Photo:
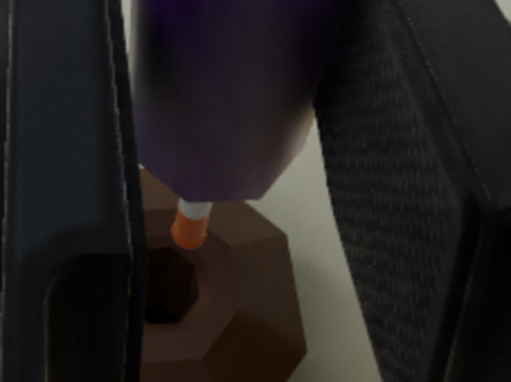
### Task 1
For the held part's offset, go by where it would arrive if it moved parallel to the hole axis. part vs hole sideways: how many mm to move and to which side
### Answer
3.0 mm, left
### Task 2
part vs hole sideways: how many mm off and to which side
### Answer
3.0 mm, right
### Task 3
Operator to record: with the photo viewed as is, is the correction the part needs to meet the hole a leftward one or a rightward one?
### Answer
Leftward
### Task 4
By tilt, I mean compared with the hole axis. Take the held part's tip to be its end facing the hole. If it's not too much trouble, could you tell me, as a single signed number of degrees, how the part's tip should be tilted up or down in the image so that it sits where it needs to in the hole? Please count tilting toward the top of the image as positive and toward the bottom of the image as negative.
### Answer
+3°
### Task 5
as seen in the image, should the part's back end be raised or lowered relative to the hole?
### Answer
it should be lowered.
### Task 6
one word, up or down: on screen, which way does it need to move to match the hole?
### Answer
down
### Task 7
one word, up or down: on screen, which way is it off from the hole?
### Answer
up
